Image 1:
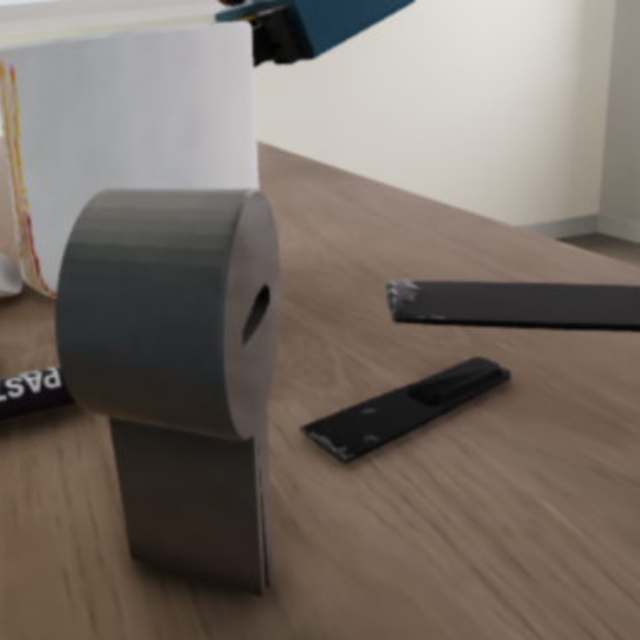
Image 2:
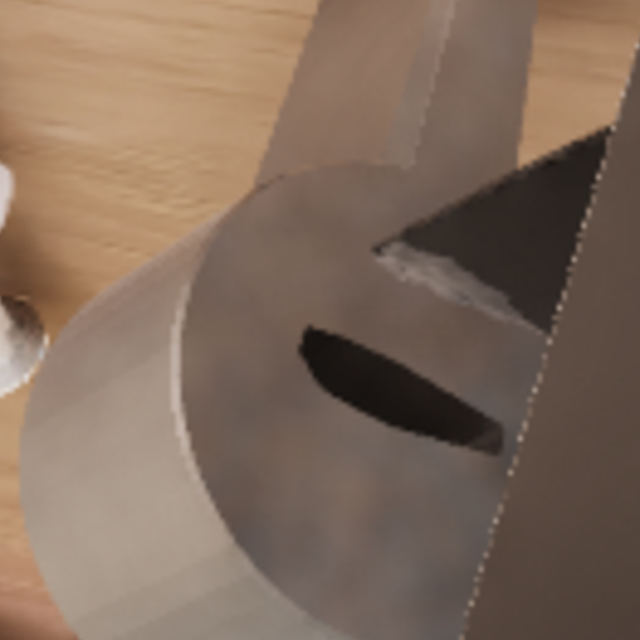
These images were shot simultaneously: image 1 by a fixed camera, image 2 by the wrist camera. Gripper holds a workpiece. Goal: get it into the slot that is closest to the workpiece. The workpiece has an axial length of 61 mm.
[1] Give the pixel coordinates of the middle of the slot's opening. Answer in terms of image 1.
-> [257, 311]
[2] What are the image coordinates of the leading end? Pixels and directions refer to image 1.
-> [383, 298]
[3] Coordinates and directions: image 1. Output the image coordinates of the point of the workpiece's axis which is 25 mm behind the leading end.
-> [592, 303]
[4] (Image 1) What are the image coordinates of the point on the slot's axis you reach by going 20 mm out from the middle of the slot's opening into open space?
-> [402, 325]
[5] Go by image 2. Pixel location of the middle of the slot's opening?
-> [402, 398]
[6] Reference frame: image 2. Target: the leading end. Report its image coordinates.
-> [454, 298]
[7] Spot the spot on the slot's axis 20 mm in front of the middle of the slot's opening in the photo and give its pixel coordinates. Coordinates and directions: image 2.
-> [561, 315]
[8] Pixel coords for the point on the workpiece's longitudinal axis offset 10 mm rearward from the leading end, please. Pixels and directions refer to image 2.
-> [538, 259]
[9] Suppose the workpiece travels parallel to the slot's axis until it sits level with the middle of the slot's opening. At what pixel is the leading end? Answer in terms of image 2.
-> [322, 371]
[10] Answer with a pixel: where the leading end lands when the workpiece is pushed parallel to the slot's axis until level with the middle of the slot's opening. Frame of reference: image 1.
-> [266, 290]
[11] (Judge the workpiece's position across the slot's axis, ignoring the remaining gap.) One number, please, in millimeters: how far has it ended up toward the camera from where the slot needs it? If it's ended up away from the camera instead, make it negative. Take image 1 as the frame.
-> -5.9 mm
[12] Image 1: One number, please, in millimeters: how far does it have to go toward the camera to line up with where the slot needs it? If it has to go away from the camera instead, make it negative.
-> +5.9 mm
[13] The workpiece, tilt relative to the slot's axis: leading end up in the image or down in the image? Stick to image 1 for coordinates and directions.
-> Down
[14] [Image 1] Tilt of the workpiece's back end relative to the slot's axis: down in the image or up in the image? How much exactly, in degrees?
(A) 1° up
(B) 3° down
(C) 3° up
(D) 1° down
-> C
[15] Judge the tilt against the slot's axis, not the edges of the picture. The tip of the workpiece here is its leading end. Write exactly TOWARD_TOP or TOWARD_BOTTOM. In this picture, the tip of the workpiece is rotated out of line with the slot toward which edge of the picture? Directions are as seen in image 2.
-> TOWARD_TOP
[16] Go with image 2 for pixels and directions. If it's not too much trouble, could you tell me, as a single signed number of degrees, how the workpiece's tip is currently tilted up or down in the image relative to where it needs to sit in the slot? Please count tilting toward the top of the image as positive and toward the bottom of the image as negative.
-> +3°
